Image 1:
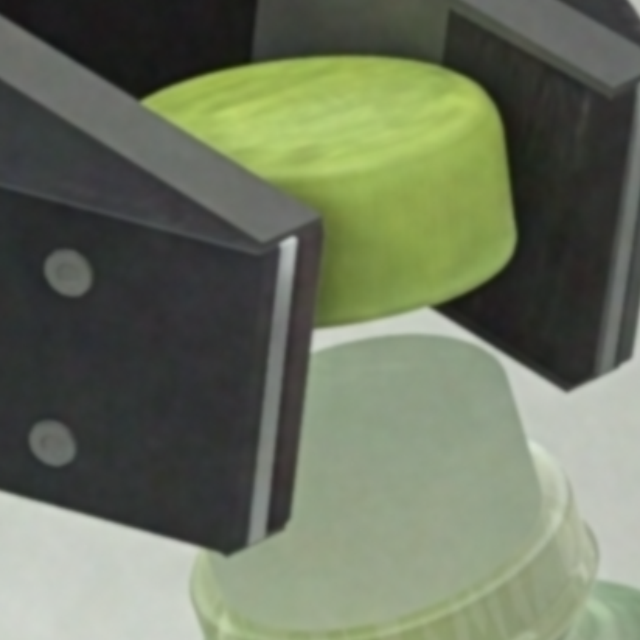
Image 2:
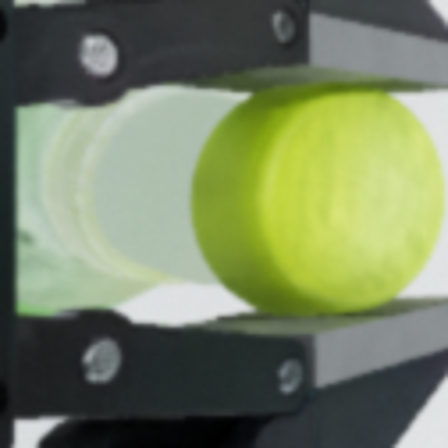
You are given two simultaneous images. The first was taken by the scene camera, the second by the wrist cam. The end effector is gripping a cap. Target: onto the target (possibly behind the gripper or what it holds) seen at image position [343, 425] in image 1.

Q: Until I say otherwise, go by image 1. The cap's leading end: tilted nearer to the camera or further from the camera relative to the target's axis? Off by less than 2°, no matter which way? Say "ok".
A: Nearer
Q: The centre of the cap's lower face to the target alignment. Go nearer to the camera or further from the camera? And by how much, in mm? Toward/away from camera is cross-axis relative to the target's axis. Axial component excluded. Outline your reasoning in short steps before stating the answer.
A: Image 1: leading end at [310, 261], target at [343, 425]
Image 2: leading end at [301, 199], target at [233, 193]
Let g be the gap along the axis, d the offset away from image 1's camera, and s the offset to the right in image 1
s ≈ 1.4 mm
In image 1 it looks 12.4 mm out along the axis: 0.88 g + 0.48 d = 12.4
In image 2 it looks 7.8 mm out along the axis: 0.59 g - 0.75 d + 0.3 s = 7.8
Solving: g = 13.6 mm, d = 0.9 mm
So: Nearer, 0.9 mm
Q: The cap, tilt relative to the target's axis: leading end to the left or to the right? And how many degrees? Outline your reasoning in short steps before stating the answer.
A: Leading end at [310, 261]
10 mm back along its center line: [297, 134]
If it were straight, that would be at [274, 146]
The difference has a component of 25.6 px to the right
At about 13.51 px/mm, that's 25.6 / 13.51 = 1.9 mm
Its rear end leans asin(1.9 / 10) = 11° that way, so its leading end points to the left
So: Left, 11°
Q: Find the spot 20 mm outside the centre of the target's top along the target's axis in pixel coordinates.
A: [271, 199]
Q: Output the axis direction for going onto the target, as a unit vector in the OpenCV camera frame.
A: [0.29, 0.82, 0.49]
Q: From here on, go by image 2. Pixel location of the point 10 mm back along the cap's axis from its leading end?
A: [354, 196]
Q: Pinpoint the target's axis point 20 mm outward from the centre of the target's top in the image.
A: [330, 221]
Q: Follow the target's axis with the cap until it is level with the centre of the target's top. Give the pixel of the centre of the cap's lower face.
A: [236, 181]
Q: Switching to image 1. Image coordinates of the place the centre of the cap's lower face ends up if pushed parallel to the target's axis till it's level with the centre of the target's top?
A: [359, 414]
